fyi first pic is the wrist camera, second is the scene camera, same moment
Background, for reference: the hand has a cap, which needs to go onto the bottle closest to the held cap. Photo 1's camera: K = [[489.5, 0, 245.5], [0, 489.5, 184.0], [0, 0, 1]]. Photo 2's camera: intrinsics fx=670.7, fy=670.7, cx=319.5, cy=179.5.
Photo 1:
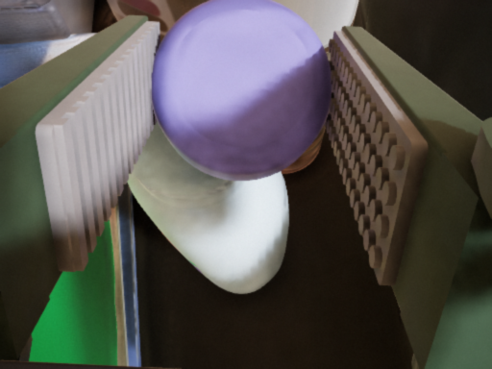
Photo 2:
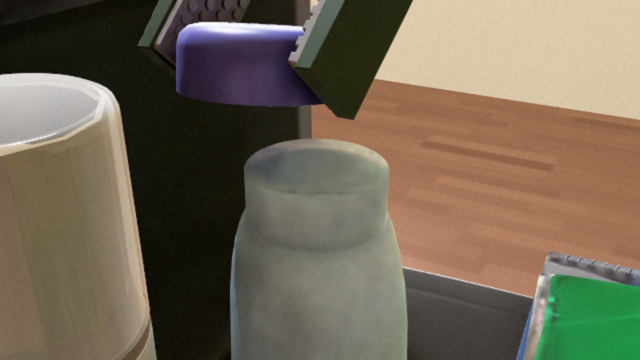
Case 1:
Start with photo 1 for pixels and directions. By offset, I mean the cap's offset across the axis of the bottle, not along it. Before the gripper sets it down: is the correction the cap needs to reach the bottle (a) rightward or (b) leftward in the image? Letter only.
b
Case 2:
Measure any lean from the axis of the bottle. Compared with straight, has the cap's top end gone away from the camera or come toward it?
Toward
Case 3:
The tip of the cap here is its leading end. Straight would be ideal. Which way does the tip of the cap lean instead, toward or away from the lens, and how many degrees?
Away from the lens, 12°
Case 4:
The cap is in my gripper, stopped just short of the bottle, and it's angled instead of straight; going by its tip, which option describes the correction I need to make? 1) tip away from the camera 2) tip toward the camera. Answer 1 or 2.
2
